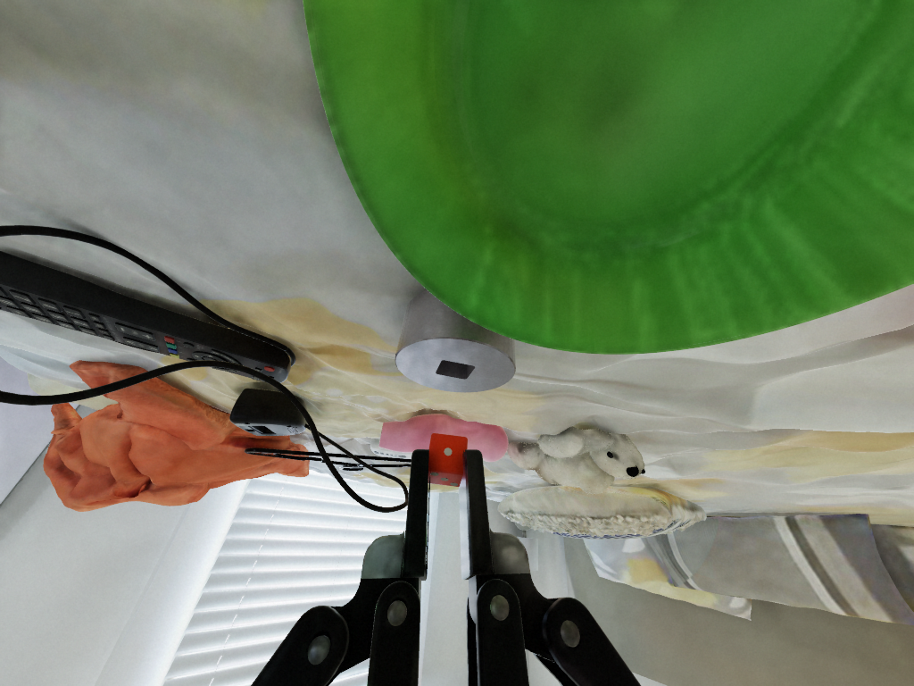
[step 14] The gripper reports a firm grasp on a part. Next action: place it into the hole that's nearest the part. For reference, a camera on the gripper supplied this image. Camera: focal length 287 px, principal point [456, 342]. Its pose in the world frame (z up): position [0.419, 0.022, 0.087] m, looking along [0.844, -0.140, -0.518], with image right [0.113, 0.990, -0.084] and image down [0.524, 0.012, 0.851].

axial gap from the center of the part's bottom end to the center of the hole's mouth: 33.4 mm
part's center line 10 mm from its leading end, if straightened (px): [446, 467]
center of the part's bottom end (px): [448, 442]
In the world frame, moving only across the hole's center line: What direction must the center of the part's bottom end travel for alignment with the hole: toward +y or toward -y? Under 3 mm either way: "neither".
neither
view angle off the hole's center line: 64.3°
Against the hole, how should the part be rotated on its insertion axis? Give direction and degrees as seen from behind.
Clockwise 10.3°
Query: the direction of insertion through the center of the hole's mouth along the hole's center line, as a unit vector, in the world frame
[0.00, 0.00, -1.00]
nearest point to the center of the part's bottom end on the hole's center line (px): [447, 440]
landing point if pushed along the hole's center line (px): [455, 372]
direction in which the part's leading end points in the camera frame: [0.08, -0.70, 0.71]
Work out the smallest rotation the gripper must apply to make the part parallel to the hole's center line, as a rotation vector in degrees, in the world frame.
[2, 14, 0]
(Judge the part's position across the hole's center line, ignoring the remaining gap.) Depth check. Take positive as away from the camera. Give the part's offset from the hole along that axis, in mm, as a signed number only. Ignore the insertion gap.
+2.1
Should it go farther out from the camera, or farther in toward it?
Farther in toward the camera, 2.1 mm.
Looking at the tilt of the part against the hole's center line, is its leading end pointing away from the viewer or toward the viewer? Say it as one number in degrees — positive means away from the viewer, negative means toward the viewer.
14.0
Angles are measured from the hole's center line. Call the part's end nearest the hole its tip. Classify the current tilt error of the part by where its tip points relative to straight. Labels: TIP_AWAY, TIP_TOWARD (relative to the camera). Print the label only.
TIP_AWAY
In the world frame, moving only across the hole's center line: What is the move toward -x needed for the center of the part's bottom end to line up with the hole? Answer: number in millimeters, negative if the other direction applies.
2.1
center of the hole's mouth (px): [454, 370]
